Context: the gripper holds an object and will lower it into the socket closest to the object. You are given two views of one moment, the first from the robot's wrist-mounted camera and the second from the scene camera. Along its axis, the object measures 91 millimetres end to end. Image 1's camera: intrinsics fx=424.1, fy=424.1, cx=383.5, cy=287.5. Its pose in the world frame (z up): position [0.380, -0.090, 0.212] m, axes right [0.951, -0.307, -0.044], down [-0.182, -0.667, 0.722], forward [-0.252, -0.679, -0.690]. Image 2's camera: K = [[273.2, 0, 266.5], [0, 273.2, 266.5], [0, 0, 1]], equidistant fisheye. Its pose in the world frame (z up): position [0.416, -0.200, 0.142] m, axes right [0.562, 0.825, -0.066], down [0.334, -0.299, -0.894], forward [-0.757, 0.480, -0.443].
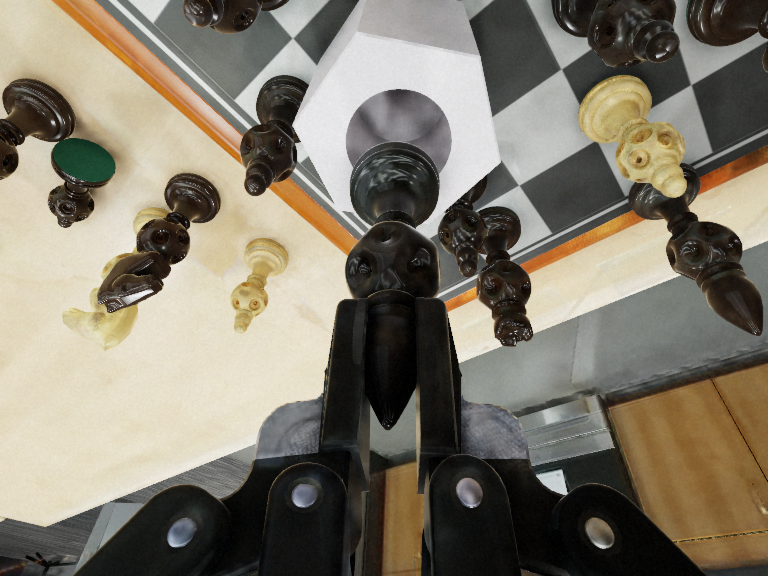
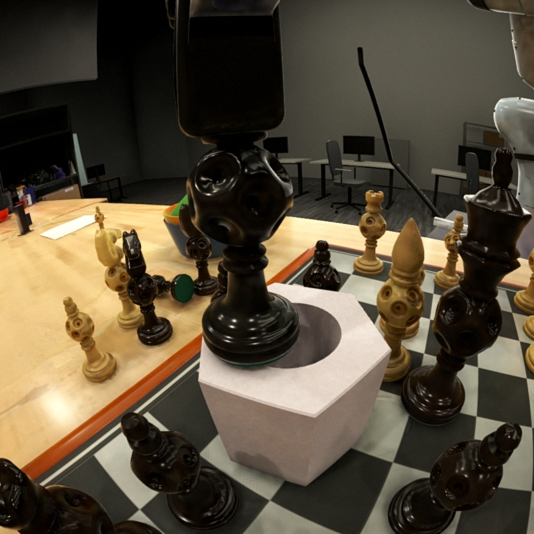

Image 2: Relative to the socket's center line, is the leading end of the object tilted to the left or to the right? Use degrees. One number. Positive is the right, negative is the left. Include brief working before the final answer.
Leading end at [252, 332]
50 mm back along its center line: [238, 177]
If it were straight, that would be at [234, 177]
The difference has a component of 3.5 px to the right
At about 3.92 px/mm, that's 3.5 / 3.92 = 0.9 mm
Its tail end leans asin(0.9 / 50) = 1° that way, so its leading end points to the left
Answer: -1

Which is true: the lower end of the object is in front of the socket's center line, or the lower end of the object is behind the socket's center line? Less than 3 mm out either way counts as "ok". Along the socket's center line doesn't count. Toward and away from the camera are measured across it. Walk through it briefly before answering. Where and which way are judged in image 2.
Image 2: leading end at [252, 332], socket at [289, 331]
Image 1: leading end at [395, 182], socket at [398, 145]
Let g be the gap along the axis, d the offset away from image 2's camera, and s the offset to the right in image 2
s ≈ -12.7 mm
In image 2 it looks -0.3 mm out along the axis: 0.77 g + 0.64 d + 0.06 s = -0.3
In image 1 it looks -0.7 mm across the axis (right is positive): -0.97 d + 0.23 s = -0.7
Solving: g = 2.5 mm, d = -2.3 mm
Answer: ok

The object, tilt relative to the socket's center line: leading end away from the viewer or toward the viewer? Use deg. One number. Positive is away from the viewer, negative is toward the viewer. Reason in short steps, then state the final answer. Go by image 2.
Leading end at [252, 332]
50 mm back along its center line: [238, 177]
If it were straight, that would be at [234, 177]
The difference has a component of 0.3 px toward the viewer
At about 0.58 px/mm, that's 0.3 / 0.58 = 0.5 mm
Its tail end leans asin(0.5 / 50) = 1° that way, so its leading end points away from the viewer
Answer: +1
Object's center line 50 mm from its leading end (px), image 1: [393, 283]
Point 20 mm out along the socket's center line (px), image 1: [397, 177]
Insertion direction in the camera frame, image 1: [0.04, -0.72, 0.69]
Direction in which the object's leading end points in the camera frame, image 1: [0.03, -0.71, 0.70]
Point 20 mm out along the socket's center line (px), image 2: [288, 280]
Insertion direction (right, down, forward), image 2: [0.07, 0.89, 0.44]
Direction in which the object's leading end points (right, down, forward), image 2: [0.05, 0.89, 0.45]
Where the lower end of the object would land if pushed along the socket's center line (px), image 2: [252, 338]
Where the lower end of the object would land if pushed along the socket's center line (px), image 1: [395, 178]

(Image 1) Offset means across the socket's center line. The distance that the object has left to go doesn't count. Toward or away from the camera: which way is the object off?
Away from the camera

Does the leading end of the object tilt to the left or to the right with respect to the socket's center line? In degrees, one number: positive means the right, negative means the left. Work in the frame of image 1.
-1

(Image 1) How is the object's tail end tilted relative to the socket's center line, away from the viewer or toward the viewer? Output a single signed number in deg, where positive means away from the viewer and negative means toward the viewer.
-1
